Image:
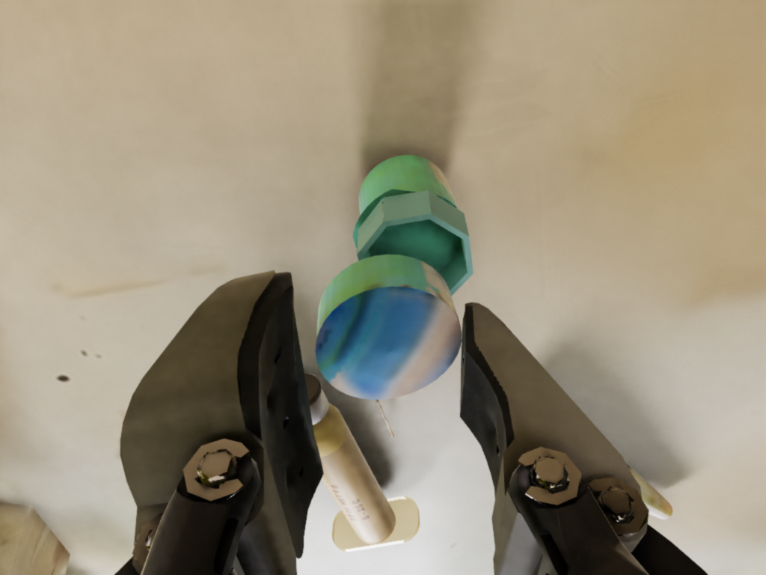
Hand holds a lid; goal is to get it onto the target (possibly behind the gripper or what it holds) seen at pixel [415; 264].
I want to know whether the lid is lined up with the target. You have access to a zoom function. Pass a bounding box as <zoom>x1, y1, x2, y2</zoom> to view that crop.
<zoom>220, 100, 530, 410</zoom>
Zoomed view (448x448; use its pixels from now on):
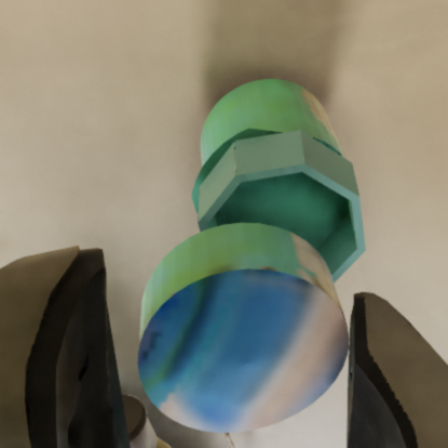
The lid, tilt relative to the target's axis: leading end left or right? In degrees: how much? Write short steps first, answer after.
Leading end at (236, 307)
10 mm back along its center line: (238, 346)
If it were straight, that would be at (238, 351)
The difference has a component of 0.7 px right
At about 6.6 px/mm, that's 0.7 / 6.6 = 0.1 mm
Its tail end leans asin(0.1 / 10) = 1° that way, so its leading end points left
=> Left, 1°
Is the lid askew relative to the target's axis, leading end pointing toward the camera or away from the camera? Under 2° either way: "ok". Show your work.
If it were straight, the lid would be seen about 42° from end-on
It's seen about 36° from end-on
Its tail end leans 42 - 36 = 6° toward the camera, so its leading end points away from the camera
=> Away
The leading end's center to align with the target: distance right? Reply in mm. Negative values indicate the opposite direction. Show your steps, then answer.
Leading end at (236, 307), target at (282, 237)
Gap along the axis ≈ 8.7 mm
Pushed straight on, it lands at (235, 272)
Its miss has a component of 48.9 px left
Scale that way ≈ 6.02 px/mm
Offset = 48.9 / 6.02 = 8.1 mm
=> 8.1
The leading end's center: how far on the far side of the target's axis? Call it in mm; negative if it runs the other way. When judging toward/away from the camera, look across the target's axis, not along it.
6.7
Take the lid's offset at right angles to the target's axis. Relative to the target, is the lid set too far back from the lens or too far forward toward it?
Too far back from the lens, 6.7 mm.
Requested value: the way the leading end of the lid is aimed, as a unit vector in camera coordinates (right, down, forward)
[-0.02, -0.56, 0.83]
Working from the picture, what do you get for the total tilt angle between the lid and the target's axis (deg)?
6°
